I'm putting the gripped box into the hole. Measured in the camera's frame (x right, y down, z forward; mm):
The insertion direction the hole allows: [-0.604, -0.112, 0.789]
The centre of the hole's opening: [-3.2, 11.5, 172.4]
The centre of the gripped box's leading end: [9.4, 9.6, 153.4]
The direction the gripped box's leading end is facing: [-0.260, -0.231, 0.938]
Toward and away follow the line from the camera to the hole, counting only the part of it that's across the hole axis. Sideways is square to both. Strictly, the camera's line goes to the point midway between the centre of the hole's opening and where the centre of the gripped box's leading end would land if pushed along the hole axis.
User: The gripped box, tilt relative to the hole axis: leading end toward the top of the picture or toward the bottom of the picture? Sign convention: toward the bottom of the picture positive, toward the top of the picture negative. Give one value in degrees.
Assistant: -12
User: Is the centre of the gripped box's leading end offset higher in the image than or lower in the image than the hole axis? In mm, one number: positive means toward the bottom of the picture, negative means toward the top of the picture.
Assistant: -4.0
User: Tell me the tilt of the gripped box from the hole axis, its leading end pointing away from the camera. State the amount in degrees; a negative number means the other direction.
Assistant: 19
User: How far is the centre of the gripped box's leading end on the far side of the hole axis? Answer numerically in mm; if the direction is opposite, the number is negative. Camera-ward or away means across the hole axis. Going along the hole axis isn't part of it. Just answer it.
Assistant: -2.5
